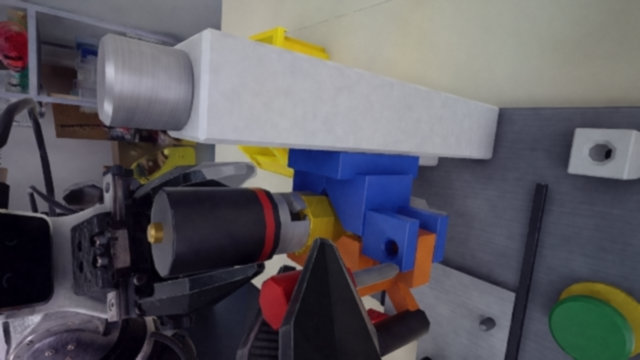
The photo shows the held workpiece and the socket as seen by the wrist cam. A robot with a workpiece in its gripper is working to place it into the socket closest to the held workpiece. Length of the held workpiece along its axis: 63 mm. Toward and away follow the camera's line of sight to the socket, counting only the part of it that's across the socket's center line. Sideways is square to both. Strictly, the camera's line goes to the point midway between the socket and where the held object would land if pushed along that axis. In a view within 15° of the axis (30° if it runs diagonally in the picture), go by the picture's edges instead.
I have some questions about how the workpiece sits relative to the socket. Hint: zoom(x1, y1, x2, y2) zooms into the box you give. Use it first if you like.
zoom(330, 210, 450, 330)
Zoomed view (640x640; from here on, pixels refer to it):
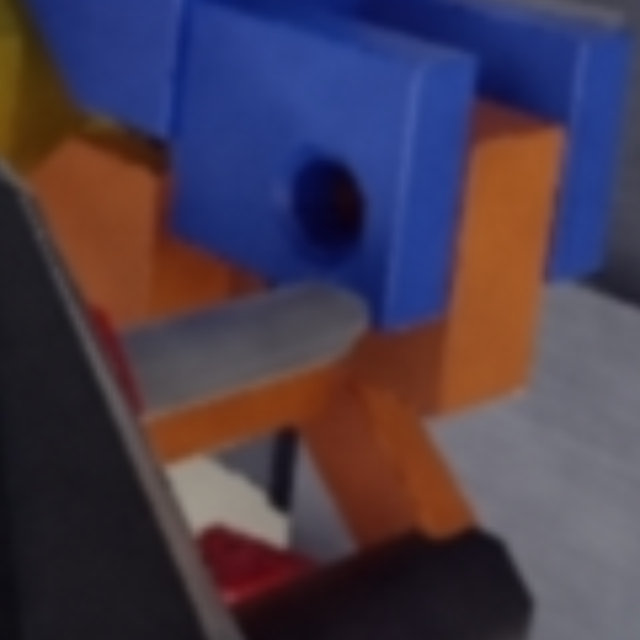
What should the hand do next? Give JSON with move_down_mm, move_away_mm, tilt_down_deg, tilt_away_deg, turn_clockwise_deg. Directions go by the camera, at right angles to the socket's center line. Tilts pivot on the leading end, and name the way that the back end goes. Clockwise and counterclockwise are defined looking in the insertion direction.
{"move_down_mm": -8.6, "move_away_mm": 1.9, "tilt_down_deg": 0, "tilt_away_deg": 3, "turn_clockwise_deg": 0}
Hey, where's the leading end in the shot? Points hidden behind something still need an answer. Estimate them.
(357, 311)
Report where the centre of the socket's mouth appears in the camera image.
(318, 206)
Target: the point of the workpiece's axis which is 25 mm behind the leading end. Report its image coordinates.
(144, 371)
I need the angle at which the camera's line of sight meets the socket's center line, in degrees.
41 degrees
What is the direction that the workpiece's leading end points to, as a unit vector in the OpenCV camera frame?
[0.75, 0.01, 0.66]
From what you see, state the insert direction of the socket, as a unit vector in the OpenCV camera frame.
[0.78, -0.01, 0.62]
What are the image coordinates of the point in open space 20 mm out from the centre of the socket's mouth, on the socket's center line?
(143, 243)
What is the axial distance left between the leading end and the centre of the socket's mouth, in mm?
1 mm
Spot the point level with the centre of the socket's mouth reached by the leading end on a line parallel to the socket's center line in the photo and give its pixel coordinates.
(365, 308)
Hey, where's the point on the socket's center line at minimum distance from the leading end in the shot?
(309, 208)
